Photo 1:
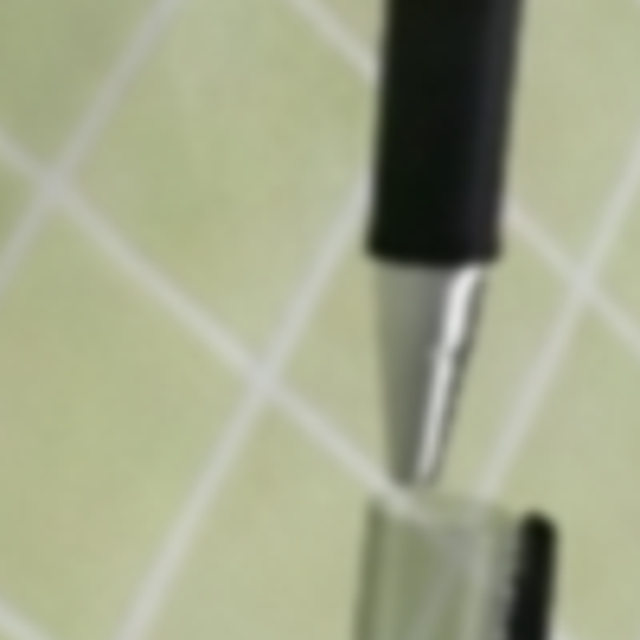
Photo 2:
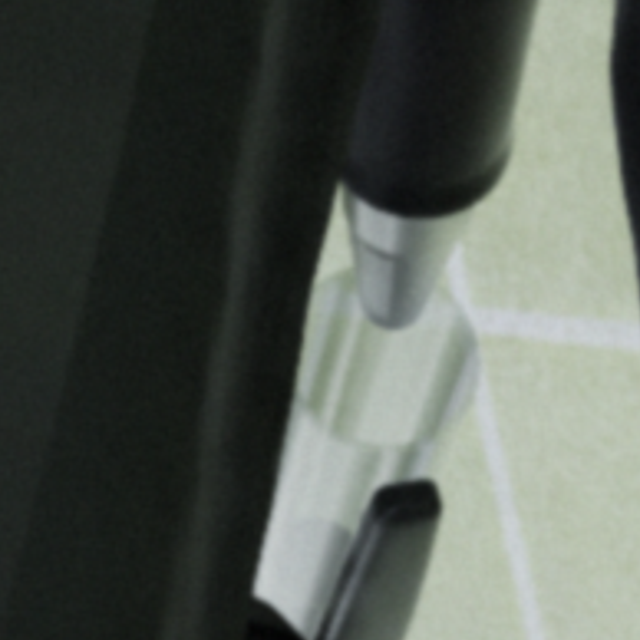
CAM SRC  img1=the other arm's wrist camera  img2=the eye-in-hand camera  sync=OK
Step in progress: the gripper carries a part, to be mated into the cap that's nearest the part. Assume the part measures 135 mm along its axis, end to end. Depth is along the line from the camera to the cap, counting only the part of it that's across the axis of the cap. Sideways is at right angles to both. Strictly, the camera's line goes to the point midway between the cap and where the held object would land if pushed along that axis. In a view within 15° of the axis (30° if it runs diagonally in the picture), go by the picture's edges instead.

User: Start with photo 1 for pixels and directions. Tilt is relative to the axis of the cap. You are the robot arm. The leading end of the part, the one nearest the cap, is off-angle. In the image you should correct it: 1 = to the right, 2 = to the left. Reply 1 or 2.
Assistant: 2

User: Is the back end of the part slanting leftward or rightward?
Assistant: It slants leftward.

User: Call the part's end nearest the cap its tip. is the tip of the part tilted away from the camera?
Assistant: yes

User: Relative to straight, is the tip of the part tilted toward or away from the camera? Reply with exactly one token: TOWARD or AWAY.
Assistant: AWAY

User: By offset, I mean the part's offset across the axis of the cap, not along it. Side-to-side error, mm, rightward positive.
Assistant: -2.1 mm

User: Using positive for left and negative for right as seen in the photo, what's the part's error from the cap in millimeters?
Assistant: +2.1 mm
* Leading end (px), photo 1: x=411, y=483
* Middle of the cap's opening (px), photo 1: x=441, y=508
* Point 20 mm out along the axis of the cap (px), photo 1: x=479, y=209
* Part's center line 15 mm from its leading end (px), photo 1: x=430, y=263
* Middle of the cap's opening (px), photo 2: x=382, y=355
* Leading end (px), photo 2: x=391, y=303
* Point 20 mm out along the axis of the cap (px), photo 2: x=444, y=159
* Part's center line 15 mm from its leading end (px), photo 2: x=416, y=141
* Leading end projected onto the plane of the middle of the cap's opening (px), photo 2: x=387, y=316
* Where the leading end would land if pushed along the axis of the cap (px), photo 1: x=408, y=505
